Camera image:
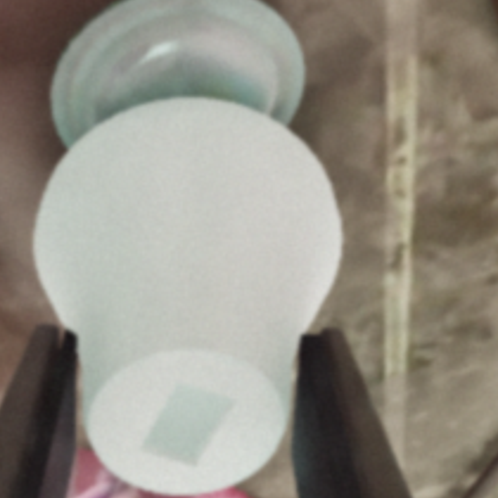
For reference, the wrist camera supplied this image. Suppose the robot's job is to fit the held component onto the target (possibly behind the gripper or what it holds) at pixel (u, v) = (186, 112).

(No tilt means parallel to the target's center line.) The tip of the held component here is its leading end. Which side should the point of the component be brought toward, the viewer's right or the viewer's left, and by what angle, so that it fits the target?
The viewer's left, 8°
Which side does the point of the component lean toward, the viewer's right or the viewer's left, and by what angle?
The viewer's right, 8°
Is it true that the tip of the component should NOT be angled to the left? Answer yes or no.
no
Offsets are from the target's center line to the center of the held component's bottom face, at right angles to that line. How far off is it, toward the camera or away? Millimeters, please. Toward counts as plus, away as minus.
-20.9 mm
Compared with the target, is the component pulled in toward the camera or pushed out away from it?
Pushed out
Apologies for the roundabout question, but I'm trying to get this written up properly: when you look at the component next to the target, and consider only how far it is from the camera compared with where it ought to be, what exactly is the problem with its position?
It's too far from the camera
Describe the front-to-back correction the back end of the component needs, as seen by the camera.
Leaning away from the camera
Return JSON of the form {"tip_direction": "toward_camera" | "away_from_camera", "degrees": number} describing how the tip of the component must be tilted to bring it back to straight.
{"tip_direction": "toward_camera", "degrees": 13}
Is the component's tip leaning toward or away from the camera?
It's leaning away from the camera.
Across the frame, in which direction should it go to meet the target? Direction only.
right
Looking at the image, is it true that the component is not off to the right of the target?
Yes
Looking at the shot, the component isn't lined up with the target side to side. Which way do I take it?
Right
